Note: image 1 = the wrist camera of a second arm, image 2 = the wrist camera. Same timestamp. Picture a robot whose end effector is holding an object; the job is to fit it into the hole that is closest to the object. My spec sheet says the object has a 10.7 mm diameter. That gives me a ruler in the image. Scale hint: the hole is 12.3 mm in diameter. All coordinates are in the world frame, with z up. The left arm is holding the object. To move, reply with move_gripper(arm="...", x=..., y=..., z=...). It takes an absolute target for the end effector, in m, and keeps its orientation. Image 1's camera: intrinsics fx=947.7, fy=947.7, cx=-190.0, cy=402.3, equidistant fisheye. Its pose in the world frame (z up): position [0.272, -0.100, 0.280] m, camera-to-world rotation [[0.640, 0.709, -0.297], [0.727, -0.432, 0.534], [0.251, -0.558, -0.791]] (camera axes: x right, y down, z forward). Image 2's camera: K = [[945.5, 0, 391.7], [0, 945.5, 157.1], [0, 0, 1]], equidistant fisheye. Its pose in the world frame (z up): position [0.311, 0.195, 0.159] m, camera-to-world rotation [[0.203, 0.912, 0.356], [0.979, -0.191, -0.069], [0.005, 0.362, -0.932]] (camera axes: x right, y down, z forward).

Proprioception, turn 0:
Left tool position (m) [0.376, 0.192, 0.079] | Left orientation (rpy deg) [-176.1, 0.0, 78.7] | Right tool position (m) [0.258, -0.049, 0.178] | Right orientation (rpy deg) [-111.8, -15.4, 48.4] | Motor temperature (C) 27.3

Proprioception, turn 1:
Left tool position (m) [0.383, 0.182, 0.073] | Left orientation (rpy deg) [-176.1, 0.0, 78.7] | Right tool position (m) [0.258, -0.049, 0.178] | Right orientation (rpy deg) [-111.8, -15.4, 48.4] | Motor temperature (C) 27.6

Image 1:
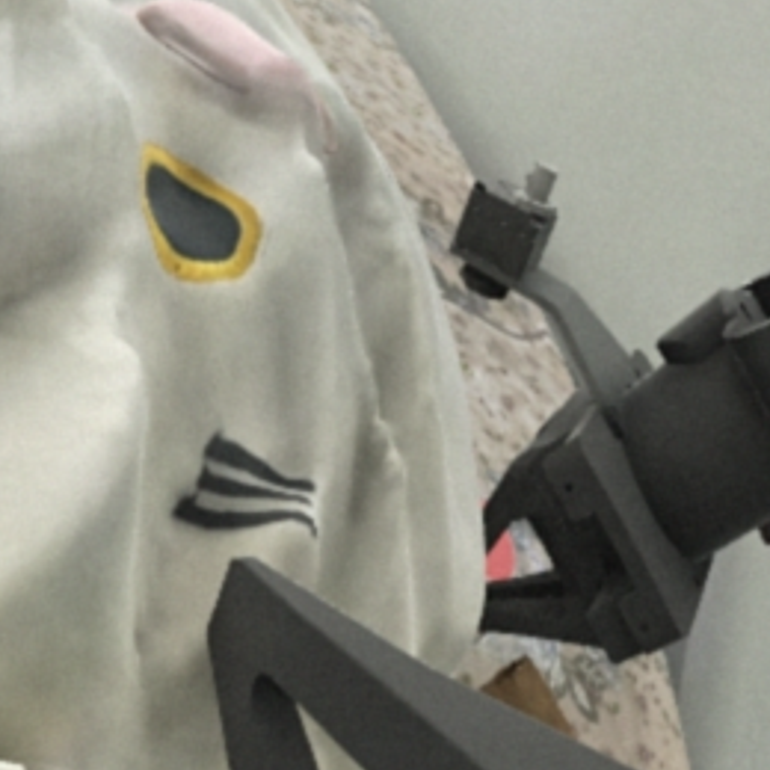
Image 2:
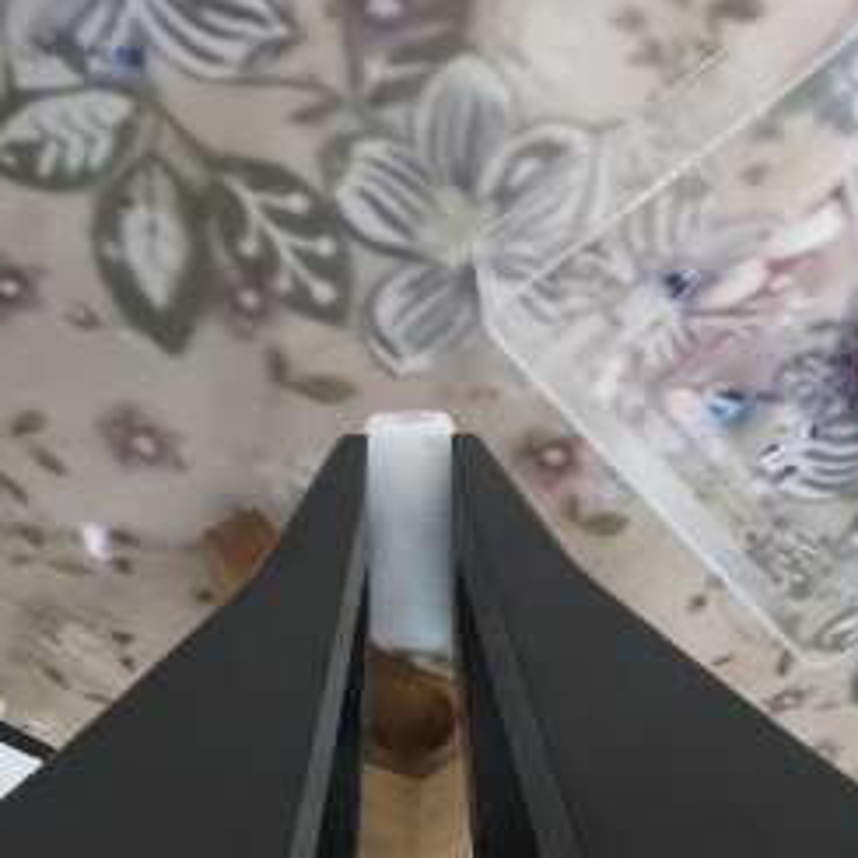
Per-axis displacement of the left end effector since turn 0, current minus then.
[0.007, -0.010, -0.006]
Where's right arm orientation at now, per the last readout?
[-111.8, -15.4, 48.4]
